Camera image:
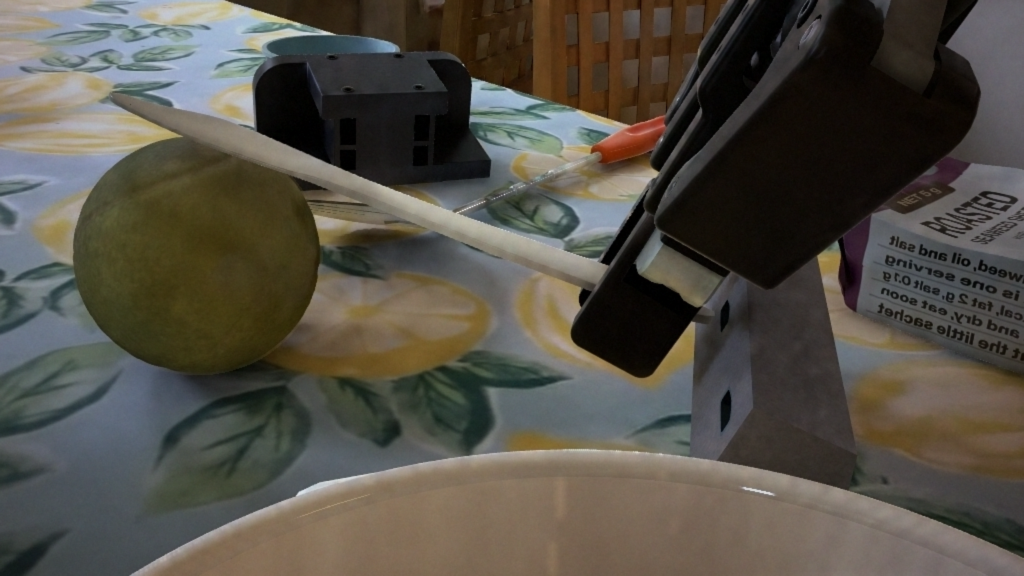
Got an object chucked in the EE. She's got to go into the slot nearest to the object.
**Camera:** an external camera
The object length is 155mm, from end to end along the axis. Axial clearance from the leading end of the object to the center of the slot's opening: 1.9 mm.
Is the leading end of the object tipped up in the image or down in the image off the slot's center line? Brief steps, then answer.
Leading end at (712, 318)
50 mm back along its center line: (516, 244)
If it were straight, that would be at (522, 230)
The difference has a component of 15.4 px down in the image
At about 4.19 px/mm, that's 15.4 / 4.19 = 3.7 mm
Its back end leans asin(3.7 / 50) = 4° that way, so its leading end points up in the image
So: up
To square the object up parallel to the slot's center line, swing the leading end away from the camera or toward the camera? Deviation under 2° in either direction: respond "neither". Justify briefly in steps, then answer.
If it were straight, the object would be seen about 77° from end-on
It's seen about 80° from end-on
Its back end leans 80 - 77 = 3° away from the camera, so its leading end points toward the camera
So: away
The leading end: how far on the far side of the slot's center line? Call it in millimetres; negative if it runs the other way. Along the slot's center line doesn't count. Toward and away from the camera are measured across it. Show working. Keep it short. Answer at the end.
Leading end at (712, 318), slot at (724, 314)
Gap along the axis ≈ 1.9 mm
Pushed straight in, it lands at (719, 321)
Its miss has a component of 1.6 px away from the camera
Scale that way ≈ 0.99 px/mm
Offset = 1.6 / 0.99 = 1.6 mm
So: +1.6
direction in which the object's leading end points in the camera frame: [0.94, 0.35, -0.03]
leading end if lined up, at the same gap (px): (717, 311)
